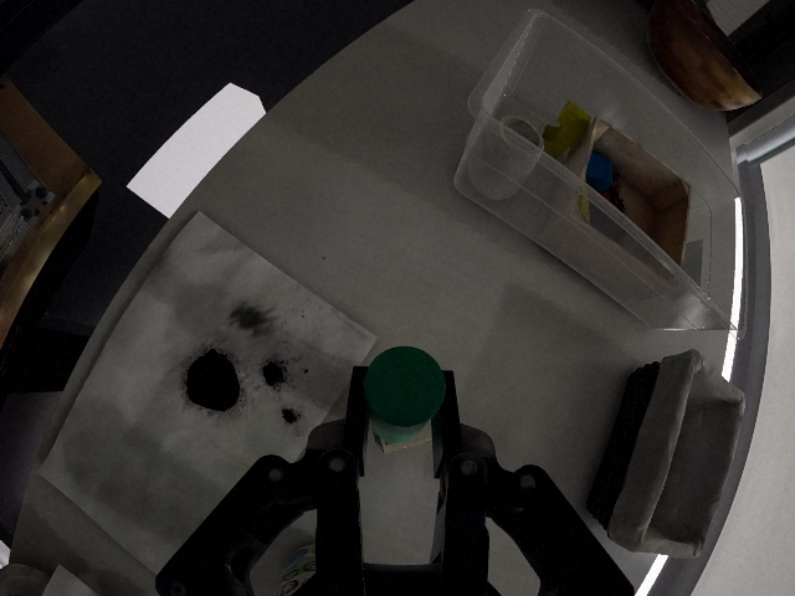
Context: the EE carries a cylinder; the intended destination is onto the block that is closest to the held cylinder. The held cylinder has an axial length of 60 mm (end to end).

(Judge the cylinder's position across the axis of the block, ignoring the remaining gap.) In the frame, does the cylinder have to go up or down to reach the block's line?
It has to go down in the frame.
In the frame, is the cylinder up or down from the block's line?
It's up from the line in the frame.
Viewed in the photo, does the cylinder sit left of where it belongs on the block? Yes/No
Yes
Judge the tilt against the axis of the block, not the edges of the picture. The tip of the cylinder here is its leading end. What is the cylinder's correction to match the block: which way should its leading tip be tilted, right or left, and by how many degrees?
Left, 9 degrees
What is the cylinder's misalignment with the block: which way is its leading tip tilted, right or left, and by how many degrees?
Right, 9 degrees
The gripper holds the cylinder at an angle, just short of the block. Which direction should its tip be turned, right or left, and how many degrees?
Left, 9 degrees
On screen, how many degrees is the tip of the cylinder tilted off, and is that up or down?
16°, down
